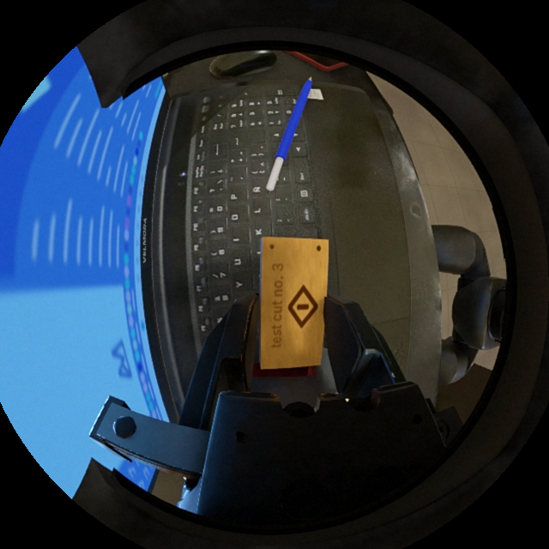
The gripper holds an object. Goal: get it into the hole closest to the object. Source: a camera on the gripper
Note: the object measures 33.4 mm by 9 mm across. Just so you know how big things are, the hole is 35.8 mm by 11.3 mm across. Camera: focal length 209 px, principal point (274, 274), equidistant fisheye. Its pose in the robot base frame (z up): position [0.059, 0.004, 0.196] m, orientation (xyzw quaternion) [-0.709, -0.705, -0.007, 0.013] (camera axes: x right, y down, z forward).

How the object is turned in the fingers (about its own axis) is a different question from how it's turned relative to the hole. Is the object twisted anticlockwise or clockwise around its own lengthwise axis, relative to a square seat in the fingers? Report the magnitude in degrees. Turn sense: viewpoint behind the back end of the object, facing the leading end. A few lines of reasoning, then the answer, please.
Across its leading end, its midline runs from (260, 365) to (317, 361)
Square in the fingers, that would run from (259, 363) to (319, 363)
So it's rolled about 9° anticlockwise
Answer: 9 degrees anticlockwise
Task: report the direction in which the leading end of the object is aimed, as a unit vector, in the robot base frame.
[0.99, -0.03, -0.11]
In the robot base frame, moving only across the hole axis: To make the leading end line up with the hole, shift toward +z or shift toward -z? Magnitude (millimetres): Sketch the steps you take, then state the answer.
Move to the right ≈ -5.1 mm, along [0.06, 0.99, 0.11]
Move further from the camera ≈ 0.6 mm, along [-0.35, 0.12, -0.93]
z: -5.1 × 0.11 + 0.6 × -0.93 = -1.1 mm
Answer: 1.1 mm -z
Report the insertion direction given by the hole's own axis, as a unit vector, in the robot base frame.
[0.94, -0.02, -0.35]
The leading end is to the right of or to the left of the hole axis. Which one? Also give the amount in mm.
5.1 mm right
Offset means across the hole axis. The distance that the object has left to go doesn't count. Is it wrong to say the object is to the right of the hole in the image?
No
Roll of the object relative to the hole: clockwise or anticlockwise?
Anticlockwise
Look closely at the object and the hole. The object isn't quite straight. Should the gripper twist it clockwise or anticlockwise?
clockwise
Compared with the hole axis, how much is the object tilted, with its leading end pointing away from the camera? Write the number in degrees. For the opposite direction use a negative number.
-15
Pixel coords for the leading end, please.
(289, 363)
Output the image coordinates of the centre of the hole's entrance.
(280, 369)
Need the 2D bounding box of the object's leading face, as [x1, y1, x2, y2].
[259, 357, 320, 369]
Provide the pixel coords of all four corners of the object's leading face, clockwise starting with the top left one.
(259, 361), (315, 357), (320, 364), (260, 369)
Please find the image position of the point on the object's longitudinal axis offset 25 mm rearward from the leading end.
(292, 322)
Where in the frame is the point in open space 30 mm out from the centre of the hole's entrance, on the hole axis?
(282, 328)
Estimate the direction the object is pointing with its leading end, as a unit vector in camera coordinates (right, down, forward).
[-0.02, 1.00, 0.10]
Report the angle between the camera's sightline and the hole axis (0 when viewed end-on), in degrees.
44
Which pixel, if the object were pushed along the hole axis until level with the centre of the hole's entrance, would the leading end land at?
(289, 370)
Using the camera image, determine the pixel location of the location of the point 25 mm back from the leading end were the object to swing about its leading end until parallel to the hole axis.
(292, 328)
